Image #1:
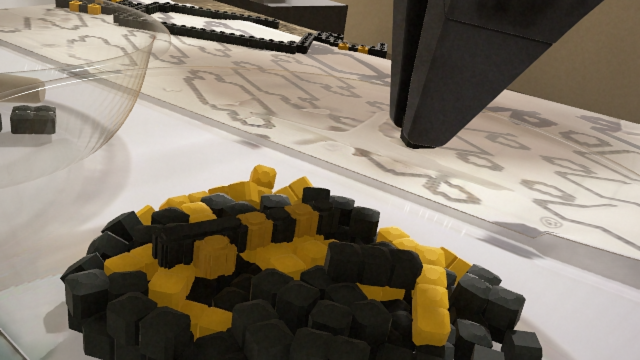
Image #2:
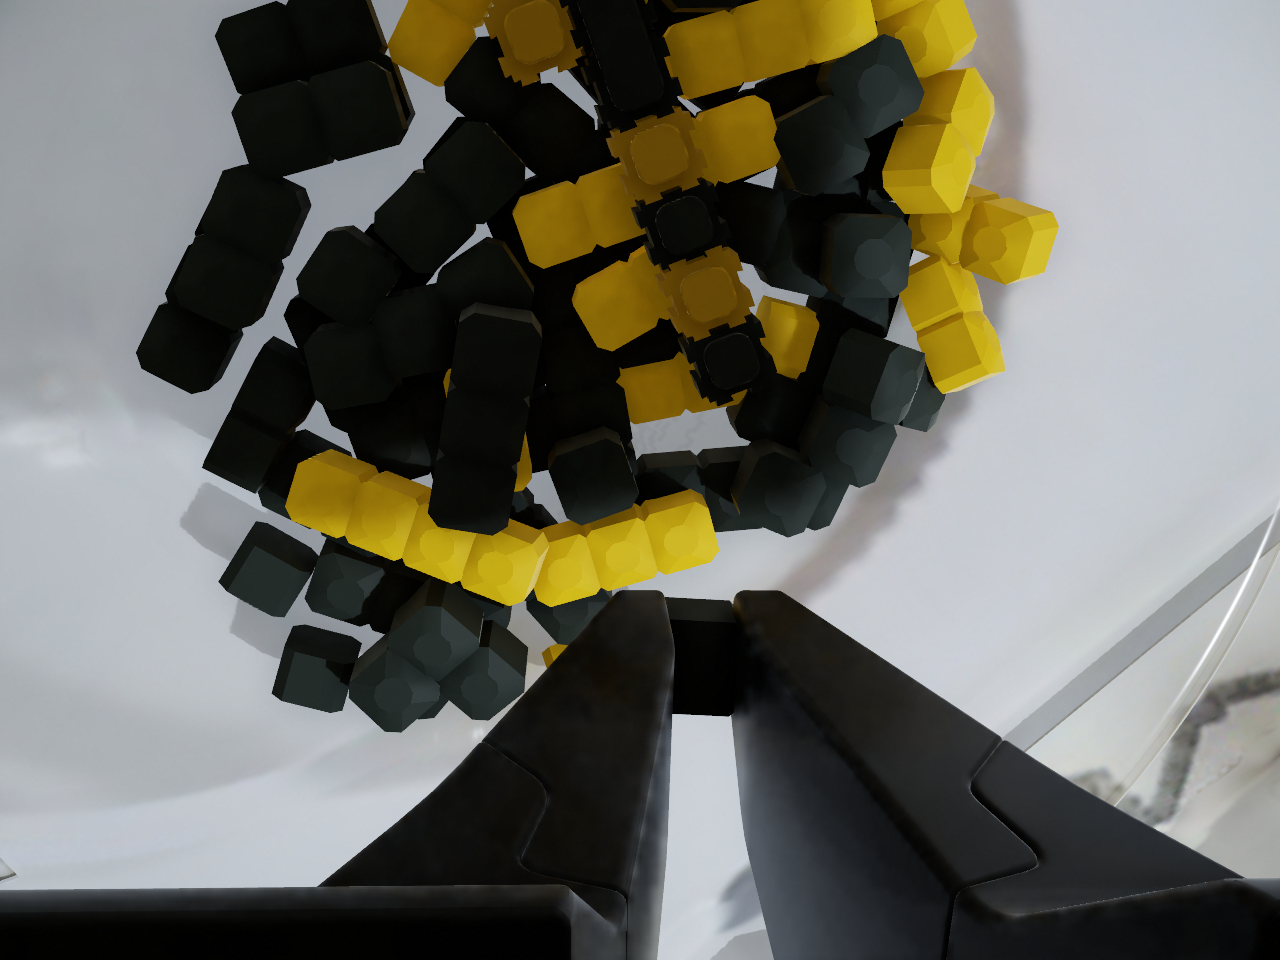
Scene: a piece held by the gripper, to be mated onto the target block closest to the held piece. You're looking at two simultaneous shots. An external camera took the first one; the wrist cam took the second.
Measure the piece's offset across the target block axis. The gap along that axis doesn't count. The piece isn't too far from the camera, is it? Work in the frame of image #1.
Yes, it is.

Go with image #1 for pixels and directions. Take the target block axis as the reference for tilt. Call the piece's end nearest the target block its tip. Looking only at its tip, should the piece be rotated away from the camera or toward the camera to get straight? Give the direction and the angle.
Toward the camera, 4°

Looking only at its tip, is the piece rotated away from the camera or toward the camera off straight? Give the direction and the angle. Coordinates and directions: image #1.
Away from the camera, 4°

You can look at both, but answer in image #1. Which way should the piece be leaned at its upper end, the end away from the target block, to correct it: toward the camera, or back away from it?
Back away from it

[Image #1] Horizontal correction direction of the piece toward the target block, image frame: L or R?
R

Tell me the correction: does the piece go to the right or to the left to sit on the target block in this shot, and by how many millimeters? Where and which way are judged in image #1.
To the right, 3.4 millimeters
